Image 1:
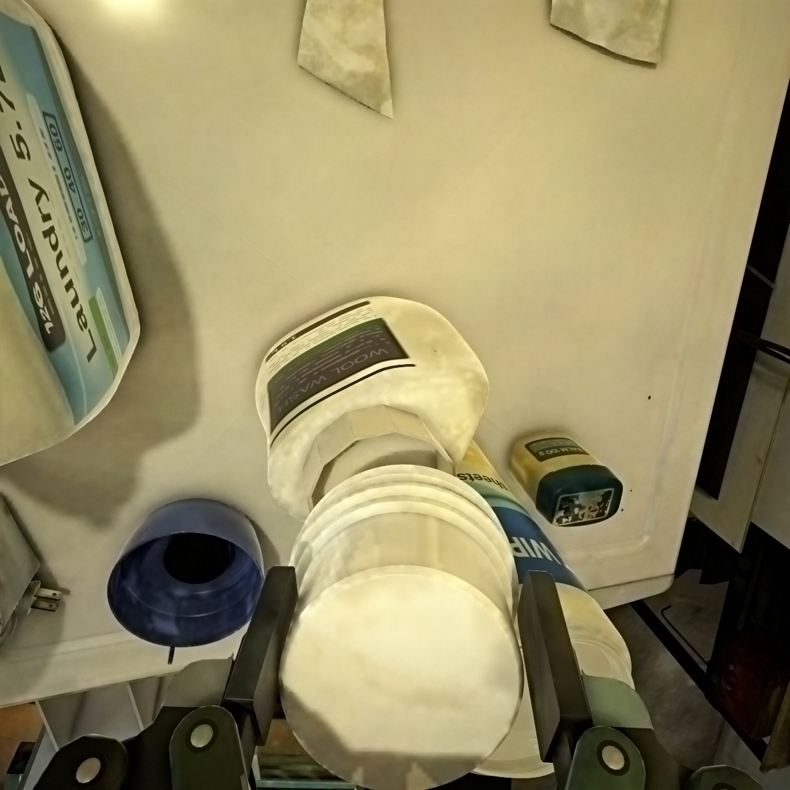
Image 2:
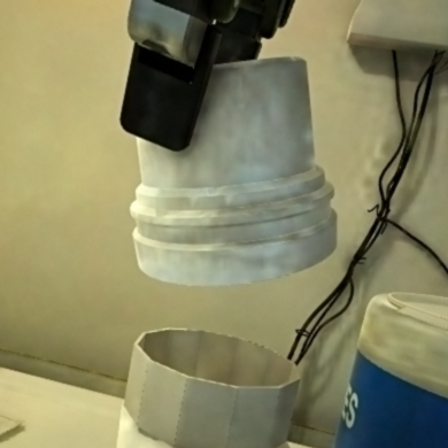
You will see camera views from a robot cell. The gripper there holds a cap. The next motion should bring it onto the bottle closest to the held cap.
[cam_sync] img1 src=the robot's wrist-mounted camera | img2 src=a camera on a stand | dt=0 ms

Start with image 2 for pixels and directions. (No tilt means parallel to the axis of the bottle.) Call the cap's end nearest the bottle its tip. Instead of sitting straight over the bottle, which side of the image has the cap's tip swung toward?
Right
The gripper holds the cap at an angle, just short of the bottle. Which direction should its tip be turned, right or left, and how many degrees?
Left, 16 degrees
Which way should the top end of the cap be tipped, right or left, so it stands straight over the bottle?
It should be tipped right.
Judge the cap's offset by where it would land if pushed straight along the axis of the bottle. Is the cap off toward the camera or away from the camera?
toward the camera
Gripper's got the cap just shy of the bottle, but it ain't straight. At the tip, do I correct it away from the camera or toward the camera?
Toward
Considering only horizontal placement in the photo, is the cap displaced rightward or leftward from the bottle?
It's displaced leftward.
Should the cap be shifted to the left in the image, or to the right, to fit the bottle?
It should be shifted to the right.
